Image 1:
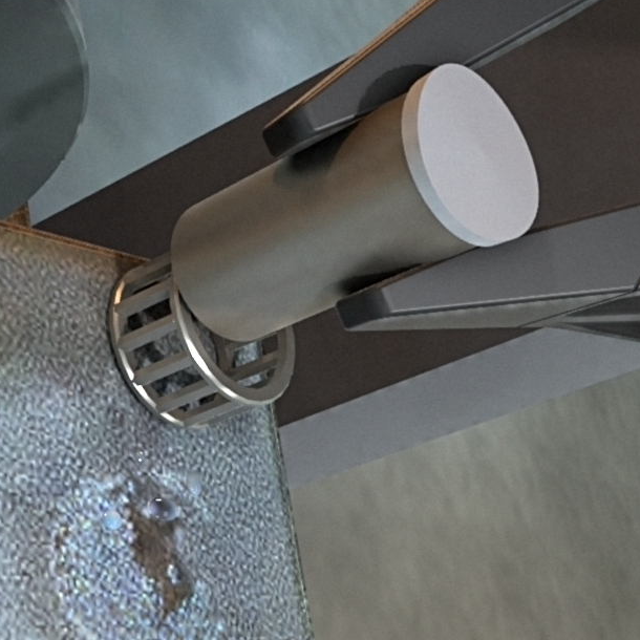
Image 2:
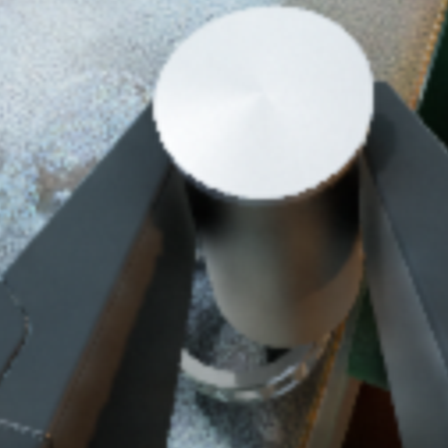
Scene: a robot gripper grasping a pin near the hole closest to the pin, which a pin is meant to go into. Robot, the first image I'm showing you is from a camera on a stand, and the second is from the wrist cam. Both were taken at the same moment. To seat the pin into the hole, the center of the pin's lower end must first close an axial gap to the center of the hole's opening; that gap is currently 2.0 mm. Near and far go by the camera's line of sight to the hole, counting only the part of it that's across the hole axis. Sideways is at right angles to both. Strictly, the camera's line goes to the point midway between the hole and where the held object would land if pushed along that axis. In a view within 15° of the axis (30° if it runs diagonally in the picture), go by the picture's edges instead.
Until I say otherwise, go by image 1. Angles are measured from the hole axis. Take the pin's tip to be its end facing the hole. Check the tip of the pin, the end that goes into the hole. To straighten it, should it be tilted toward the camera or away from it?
Toward the camera
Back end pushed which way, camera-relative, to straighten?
Away from the camera.
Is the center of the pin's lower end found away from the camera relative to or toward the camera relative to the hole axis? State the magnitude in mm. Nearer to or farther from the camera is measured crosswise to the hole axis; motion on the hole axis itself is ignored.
toward, 1 mm
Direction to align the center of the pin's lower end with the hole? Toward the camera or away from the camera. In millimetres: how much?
away, 1 mm
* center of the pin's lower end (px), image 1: (225, 272)
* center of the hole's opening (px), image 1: (238, 318)
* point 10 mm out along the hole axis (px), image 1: (294, 294)
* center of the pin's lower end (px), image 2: (287, 271)
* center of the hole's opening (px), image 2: (240, 288)
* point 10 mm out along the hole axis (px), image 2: (233, 271)
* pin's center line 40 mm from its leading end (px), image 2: (267, 121)
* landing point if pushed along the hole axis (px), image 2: (287, 275)
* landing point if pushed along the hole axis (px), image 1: (214, 277)
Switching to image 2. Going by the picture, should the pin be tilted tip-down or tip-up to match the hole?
tip-up
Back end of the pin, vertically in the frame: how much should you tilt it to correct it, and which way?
8°, down
